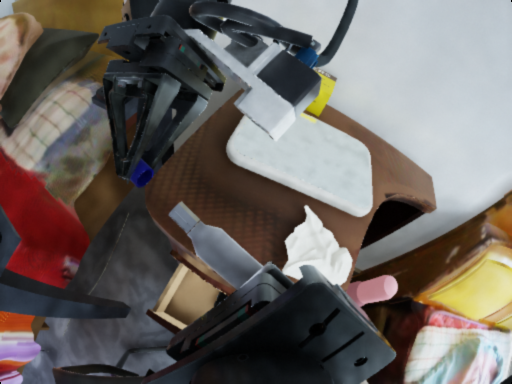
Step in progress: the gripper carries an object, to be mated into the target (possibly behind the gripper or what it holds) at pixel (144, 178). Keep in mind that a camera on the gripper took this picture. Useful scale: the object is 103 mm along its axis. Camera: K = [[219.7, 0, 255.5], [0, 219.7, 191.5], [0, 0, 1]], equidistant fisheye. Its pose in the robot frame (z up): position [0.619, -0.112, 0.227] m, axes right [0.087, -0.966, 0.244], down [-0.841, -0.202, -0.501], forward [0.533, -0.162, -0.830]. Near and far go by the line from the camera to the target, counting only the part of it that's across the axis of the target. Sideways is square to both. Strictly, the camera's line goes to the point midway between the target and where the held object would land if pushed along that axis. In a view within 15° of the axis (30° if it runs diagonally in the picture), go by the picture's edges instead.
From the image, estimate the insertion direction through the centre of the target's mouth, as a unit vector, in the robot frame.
[0.51, 0.86, 0.04]

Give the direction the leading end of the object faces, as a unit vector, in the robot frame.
[0.47, 0.84, 0.26]

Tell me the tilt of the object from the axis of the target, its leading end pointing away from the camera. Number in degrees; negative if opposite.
-13
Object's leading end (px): [175, 208]
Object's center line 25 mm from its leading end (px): [200, 233]
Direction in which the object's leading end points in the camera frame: [-0.71, -0.70, -0.10]
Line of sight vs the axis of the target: 60°
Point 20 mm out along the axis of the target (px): [161, 195]

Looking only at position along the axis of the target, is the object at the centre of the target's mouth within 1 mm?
No
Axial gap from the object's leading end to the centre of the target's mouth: 34.2 mm
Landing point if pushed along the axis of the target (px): [144, 178]
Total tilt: 13°
